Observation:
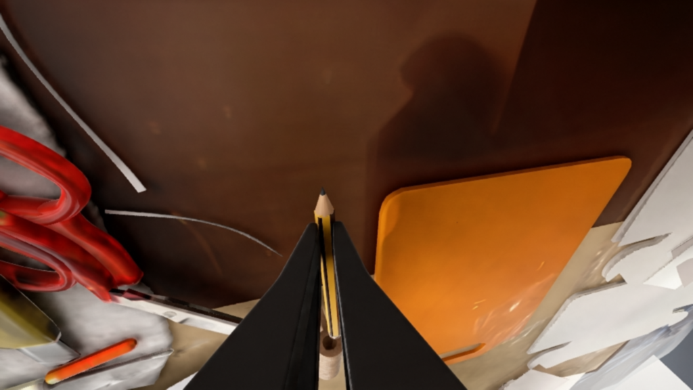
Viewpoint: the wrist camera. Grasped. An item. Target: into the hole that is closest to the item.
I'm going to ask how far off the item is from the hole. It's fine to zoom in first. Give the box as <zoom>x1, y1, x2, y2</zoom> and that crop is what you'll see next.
<zoom>300, 270, 400, 370</zoom>
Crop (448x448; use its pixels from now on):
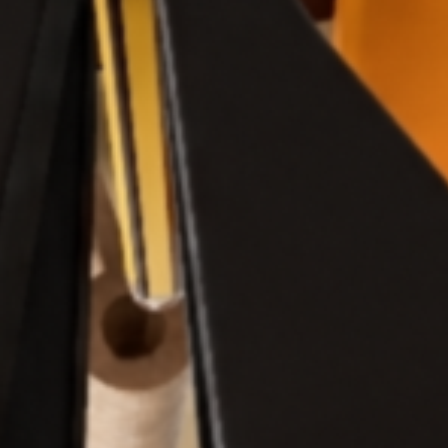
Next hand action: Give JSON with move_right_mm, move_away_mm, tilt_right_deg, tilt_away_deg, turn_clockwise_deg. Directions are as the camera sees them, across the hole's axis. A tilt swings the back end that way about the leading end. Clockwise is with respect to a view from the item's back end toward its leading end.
{"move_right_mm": -2.2, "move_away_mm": 0.0, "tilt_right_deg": 6, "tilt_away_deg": 5, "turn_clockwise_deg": 0}
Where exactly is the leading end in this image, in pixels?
(157, 287)
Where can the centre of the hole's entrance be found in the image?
(133, 325)
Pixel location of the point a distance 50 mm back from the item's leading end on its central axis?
(135, 17)
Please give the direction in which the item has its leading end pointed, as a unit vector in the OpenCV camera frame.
[0.02, 0.78, 0.62]
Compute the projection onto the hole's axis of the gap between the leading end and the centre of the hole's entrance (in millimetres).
8.6 mm
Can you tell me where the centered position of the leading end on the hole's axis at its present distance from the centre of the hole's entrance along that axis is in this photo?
(139, 284)
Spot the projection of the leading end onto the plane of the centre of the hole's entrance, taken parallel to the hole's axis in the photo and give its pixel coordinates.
(152, 328)
